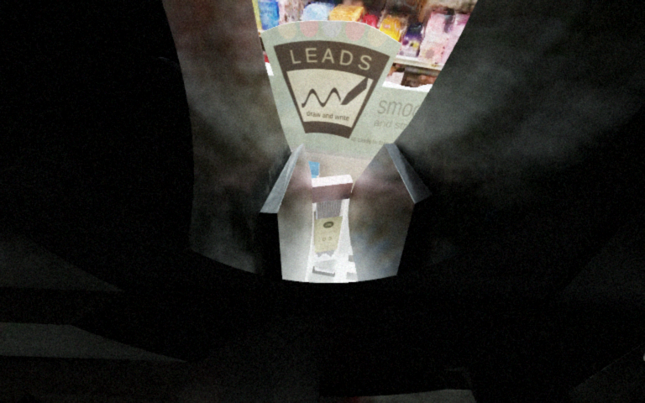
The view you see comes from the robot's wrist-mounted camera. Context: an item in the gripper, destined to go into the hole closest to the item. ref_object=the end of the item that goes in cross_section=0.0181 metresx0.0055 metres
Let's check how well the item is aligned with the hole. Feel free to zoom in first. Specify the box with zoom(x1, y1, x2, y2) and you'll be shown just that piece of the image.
zoom(260, 190, 370, 300)
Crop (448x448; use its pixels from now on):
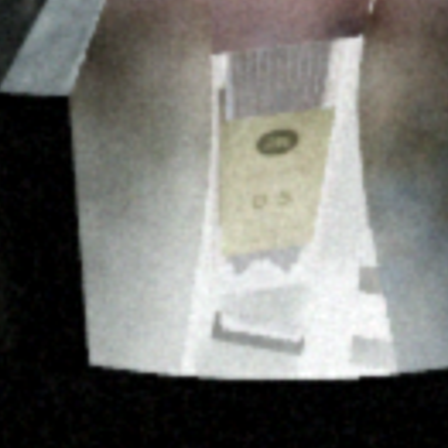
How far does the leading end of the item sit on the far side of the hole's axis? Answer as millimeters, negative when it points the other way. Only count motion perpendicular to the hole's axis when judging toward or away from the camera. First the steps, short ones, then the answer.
Leading end at (260, 275), hole at (258, 333)
Gap along the axis ≈ 27.6 mm
Pushed straight in, it lands at (256, 331)
Its miss has a component of 1.0 px away from the camera
Scale that way ≈ 5.27 px/mm
Offset = 1.0 / 5.27 = 0.2 mm
So: 0.2
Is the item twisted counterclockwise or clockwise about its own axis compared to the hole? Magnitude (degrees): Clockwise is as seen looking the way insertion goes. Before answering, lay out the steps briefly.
Across its leading end, its midline runs from (205, 284) to (314, 266)
Matched to the hole, that would run from (206, 266) to (314, 284)
So it's rolled about 20° counterclockwise
So: 20° counterclockwise
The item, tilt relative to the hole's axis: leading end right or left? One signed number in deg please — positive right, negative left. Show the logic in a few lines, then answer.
Leading end at (260, 275)
50 mm back along its center line: (275, 96)
If it were straight, that would be at (270, 115)
The difference has a component of 3.8 px right
At about 8.25 px/mm, that's 3.8 / 8.25 = 0.5 mm
Its tail end leans asin(0.5 / 50) = 1° that way, so its leading end points left
So: -1
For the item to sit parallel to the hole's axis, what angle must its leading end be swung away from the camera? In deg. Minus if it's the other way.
3
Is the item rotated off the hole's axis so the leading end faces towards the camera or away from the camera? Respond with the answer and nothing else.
towards
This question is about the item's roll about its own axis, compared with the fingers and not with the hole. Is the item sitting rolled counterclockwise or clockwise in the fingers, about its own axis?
counterclockwise
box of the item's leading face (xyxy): [203, 252, 317, 299]
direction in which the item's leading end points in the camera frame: [-0.03, 0.63, 0.78]
